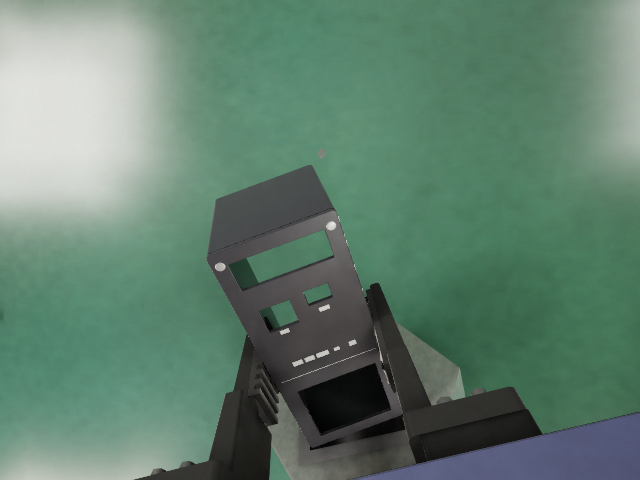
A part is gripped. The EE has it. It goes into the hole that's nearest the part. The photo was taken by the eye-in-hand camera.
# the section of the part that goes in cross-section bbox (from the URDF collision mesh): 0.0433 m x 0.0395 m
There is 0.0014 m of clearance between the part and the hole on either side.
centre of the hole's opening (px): (353, 391)
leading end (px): (345, 389)
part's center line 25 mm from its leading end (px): (329, 351)
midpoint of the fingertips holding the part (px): (319, 317)
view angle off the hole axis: 38.6°
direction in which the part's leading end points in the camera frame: [0.30, 0.82, 0.49]
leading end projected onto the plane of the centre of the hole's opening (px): (347, 395)
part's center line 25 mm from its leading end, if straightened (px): (329, 351)
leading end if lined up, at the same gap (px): (350, 385)

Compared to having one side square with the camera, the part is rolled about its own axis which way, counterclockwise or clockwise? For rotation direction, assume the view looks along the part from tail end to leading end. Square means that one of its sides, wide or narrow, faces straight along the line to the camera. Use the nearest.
clockwise

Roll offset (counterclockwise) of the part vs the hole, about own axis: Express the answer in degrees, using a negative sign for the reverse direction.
+8.5

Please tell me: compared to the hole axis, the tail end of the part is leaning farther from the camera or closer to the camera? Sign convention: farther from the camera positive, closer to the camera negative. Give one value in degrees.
+1.0

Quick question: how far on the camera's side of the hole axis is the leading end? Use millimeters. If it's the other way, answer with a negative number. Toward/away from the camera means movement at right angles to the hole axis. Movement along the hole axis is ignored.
+0.5

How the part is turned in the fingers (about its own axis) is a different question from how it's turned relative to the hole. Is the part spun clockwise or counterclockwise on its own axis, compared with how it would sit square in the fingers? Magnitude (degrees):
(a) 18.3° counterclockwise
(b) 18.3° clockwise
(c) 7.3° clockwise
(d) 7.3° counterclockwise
d
